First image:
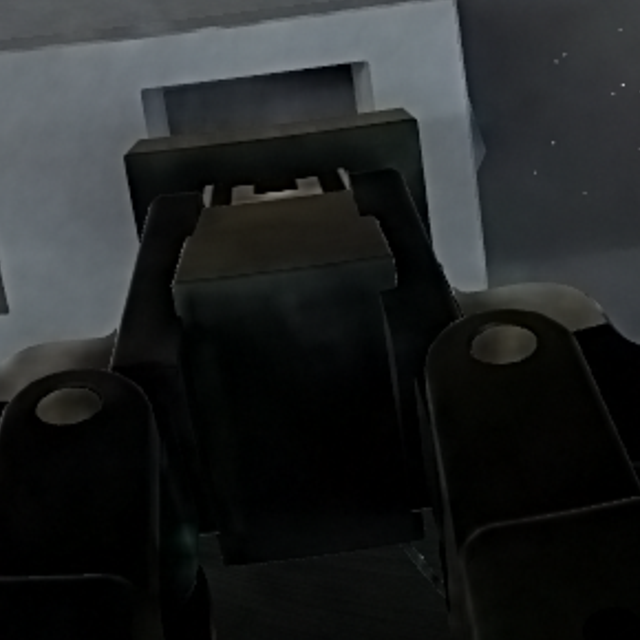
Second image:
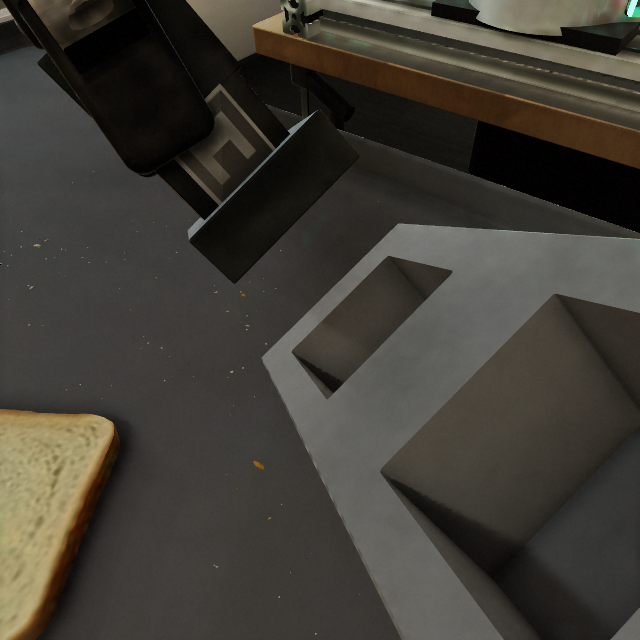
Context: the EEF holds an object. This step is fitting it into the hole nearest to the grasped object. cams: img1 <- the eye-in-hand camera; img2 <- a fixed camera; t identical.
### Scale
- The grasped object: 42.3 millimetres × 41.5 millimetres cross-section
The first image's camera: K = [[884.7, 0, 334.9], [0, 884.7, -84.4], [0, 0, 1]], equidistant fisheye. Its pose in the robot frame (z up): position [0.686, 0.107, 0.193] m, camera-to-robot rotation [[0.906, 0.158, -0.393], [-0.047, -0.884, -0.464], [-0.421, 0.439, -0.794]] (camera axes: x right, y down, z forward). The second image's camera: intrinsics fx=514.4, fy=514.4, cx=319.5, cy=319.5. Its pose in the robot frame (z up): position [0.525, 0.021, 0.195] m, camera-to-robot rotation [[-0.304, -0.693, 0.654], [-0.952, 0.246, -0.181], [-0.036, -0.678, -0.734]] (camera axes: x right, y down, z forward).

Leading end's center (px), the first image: (288, 250)
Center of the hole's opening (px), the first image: (270, 185)
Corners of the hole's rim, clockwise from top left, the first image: (140, 88), (370, 59), (396, 272), (175, 302)
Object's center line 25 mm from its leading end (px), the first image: (294, 303)
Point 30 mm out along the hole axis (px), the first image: (274, 228)
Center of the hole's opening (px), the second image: (362, 316)
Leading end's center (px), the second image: (282, 217)
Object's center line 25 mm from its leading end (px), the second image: (213, 144)
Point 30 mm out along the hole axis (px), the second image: (290, 238)
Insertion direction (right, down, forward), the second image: [0.66, 0.68, 0.32]
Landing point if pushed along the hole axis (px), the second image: (366, 309)
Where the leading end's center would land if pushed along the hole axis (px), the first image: (280, 196)
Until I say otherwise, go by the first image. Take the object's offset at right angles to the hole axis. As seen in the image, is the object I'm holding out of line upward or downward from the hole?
downward
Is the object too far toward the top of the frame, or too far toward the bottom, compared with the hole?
Too far toward the bottom
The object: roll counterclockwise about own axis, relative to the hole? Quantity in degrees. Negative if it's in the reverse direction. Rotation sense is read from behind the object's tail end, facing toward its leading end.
0
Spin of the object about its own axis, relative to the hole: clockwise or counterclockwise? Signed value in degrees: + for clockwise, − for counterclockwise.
0
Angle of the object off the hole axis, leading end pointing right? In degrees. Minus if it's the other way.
1
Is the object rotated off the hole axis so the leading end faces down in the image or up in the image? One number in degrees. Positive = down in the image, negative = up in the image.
1
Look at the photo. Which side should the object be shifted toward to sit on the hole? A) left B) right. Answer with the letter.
A
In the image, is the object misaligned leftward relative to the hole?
No
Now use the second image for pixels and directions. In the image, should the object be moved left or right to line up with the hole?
Left
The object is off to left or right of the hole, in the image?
Right
